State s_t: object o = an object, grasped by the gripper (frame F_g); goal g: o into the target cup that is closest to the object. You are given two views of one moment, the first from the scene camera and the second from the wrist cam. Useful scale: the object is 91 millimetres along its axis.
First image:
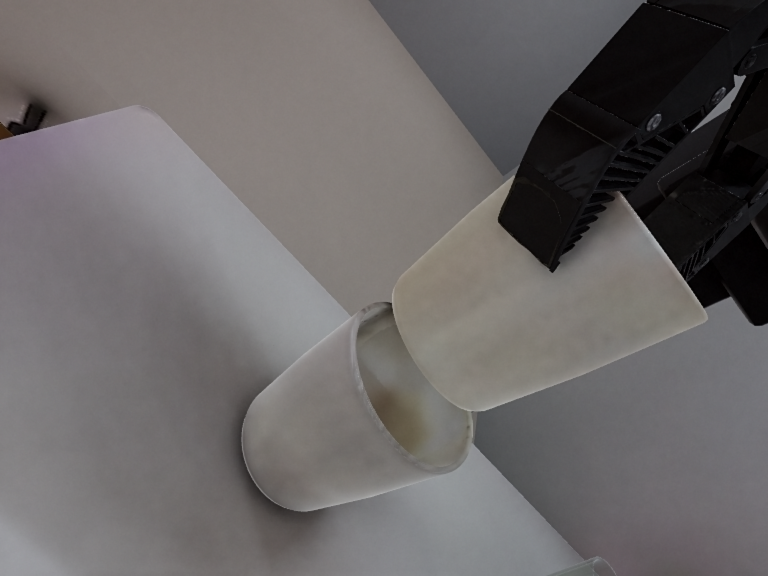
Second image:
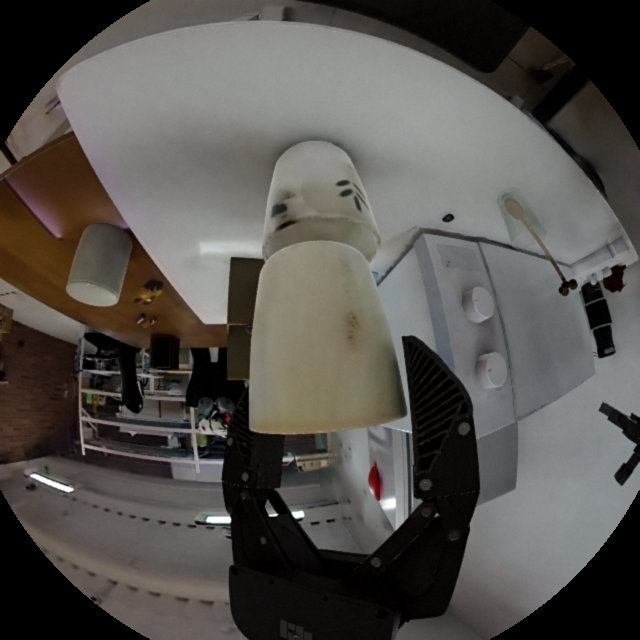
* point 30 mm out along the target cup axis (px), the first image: [472, 351]
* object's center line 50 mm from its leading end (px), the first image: [537, 282]
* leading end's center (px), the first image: [439, 343]
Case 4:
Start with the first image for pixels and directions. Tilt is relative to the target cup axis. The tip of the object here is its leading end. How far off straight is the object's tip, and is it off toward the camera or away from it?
3°, toward the camera
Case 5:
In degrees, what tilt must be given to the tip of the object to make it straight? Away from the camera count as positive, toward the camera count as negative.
+3°
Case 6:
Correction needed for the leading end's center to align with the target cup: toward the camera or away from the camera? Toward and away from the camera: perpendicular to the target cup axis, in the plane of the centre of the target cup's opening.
toward
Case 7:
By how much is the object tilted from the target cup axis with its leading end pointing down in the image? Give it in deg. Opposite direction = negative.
2
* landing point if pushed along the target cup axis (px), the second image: [313, 248]
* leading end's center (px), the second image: [314, 271]
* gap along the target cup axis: 17 mm
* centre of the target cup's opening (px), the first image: [418, 380]
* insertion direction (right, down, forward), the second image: [-0.08, -0.96, 0.28]
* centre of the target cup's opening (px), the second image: [322, 254]
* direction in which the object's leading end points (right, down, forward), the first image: [-0.73, 0.53, 0.43]
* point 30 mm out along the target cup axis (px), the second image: [326, 294]
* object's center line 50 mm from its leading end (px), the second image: [322, 349]
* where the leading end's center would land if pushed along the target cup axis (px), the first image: [410, 359]
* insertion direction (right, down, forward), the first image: [-0.72, 0.49, 0.49]
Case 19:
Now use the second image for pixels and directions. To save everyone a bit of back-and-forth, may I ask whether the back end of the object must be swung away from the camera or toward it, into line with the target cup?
Away
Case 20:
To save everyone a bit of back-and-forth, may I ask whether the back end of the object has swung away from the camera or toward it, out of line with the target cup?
Toward
